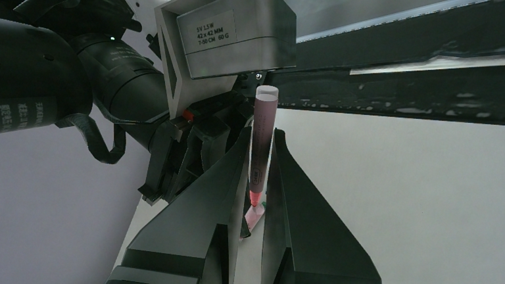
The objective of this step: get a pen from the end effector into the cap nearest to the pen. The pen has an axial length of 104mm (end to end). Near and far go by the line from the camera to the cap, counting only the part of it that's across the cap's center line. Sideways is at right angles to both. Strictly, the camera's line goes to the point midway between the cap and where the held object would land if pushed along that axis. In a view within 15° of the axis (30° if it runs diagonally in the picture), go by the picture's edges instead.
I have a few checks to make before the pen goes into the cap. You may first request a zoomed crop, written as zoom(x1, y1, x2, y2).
zoom(210, 140, 310, 240)
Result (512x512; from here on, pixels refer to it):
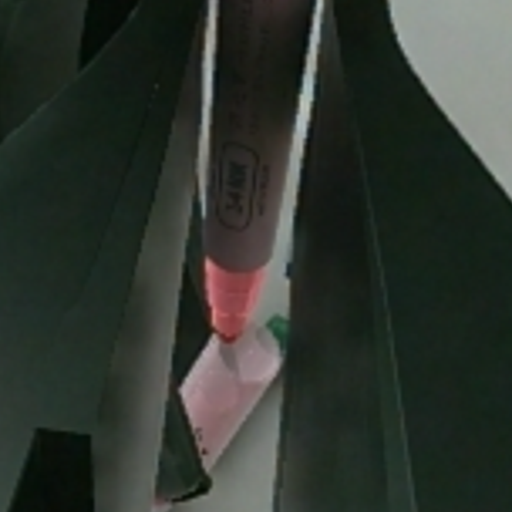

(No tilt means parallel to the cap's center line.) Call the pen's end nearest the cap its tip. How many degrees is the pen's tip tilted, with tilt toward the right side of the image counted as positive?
14°

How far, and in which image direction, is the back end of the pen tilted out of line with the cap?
14° to the left

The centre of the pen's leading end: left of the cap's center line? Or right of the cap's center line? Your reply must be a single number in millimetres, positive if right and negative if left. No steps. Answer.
-4

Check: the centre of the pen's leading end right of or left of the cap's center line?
left
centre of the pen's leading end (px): [226, 341]
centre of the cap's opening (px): [247, 349]
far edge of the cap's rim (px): [261, 327]
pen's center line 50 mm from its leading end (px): [250, 136]
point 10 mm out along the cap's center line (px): [267, 319]
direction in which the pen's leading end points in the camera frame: [-0.06, 0.81, 0.58]

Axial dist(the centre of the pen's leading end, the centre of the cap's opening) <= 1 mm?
yes
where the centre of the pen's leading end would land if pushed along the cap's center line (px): [225, 343]
